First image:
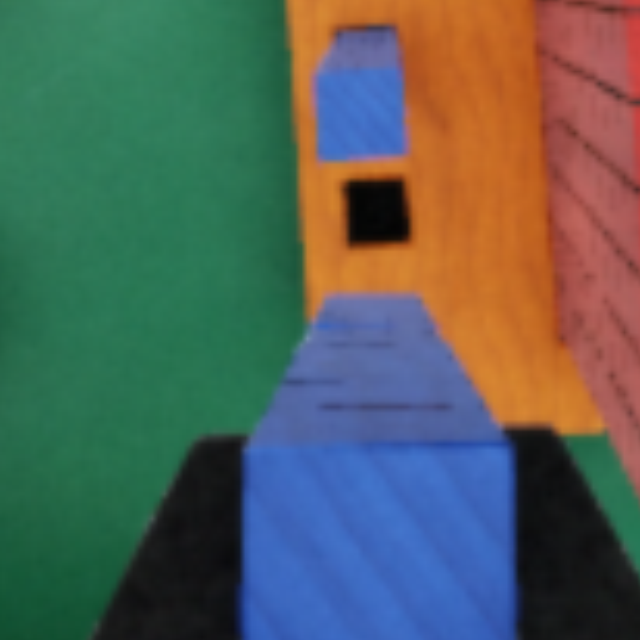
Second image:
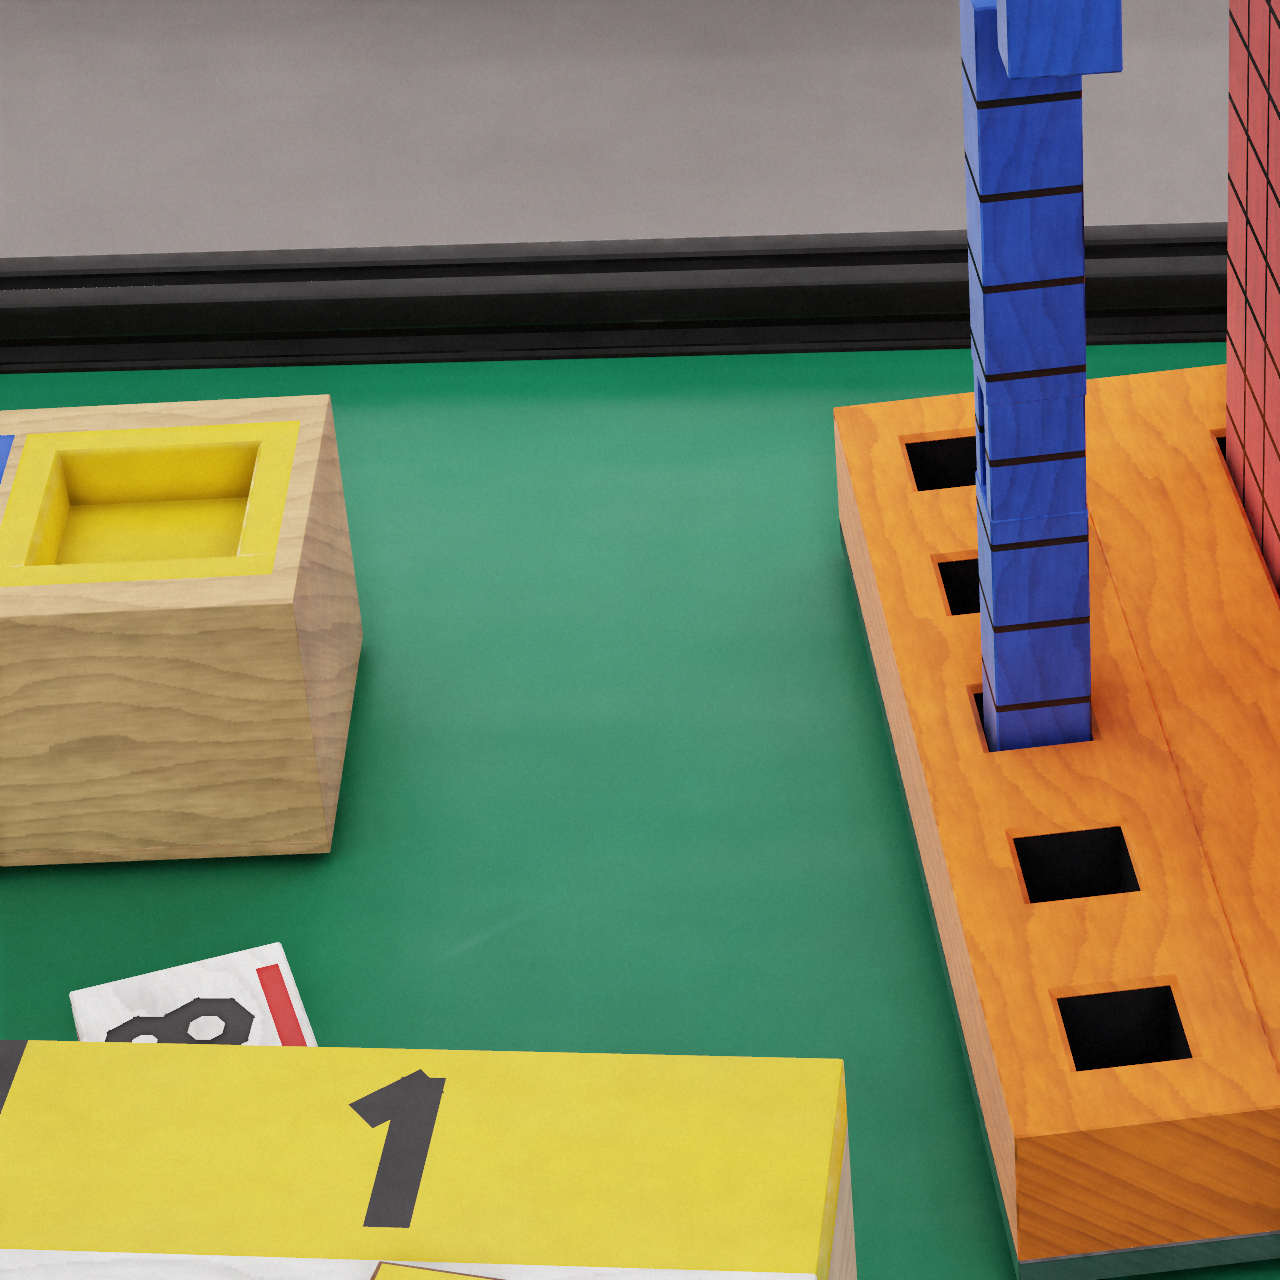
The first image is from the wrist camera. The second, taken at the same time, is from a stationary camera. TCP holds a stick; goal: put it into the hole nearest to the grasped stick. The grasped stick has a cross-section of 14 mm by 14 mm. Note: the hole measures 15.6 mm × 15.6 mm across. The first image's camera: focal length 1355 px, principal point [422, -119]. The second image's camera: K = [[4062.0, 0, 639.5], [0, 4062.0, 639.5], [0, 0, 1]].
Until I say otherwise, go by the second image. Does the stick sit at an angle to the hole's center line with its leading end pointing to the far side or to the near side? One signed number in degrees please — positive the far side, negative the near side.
-10

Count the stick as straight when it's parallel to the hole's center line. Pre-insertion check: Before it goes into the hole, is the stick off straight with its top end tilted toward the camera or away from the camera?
Its top end is tilted 10° away from the camera.

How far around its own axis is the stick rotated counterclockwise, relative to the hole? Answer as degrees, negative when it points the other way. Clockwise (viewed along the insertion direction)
-4

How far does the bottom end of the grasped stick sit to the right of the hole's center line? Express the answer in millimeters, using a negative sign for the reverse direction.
0

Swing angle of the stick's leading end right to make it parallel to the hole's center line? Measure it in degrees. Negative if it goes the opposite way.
0

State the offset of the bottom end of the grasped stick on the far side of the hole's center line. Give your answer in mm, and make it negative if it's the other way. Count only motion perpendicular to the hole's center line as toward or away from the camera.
3

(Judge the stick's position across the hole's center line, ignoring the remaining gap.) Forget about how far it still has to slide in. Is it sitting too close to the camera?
No
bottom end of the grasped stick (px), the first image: [372, 341]
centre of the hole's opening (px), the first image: [376, 211]
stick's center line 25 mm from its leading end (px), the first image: [372, 358]
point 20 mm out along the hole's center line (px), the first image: [376, 228]
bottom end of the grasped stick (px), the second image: [1059, 60]
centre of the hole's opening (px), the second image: [1076, 859]
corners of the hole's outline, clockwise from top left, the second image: [1008, 830], [1122, 817], [1145, 888], [1028, 901]
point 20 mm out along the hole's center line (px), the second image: [1074, 744]
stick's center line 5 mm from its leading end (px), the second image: [1058, 21]
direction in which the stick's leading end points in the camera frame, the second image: [0.07, 0.91, 0.41]
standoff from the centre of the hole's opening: 123 mm
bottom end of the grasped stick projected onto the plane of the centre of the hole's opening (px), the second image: [1074, 847]
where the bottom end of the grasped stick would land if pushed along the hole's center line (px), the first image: [376, 200]
